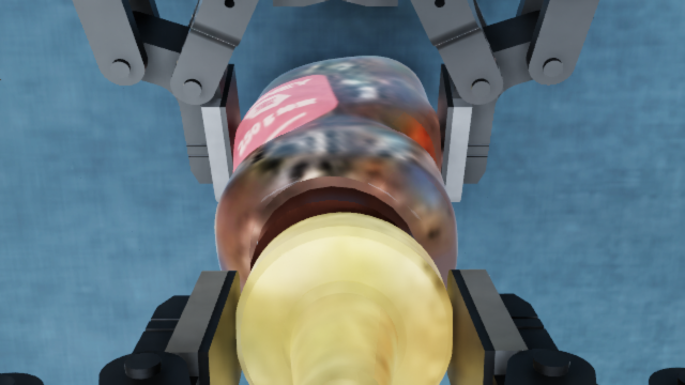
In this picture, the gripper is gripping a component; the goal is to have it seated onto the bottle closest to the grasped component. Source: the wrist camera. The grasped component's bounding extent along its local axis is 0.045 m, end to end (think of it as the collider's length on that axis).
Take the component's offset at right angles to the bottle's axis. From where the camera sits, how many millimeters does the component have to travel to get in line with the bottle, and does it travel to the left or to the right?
2 mm, to the left

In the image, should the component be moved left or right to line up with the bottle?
Left

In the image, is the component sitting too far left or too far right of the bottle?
Right

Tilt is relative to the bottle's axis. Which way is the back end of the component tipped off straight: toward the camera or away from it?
The back end is tipped toward the camera.

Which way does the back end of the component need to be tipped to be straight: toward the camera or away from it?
The back end needs to be tipped away from the camera.

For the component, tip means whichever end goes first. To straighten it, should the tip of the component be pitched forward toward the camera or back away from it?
The tip should be pitched forward toward the camera.

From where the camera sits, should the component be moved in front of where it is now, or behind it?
in front

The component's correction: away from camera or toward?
Toward the camera.

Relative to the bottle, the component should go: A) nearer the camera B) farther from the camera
A
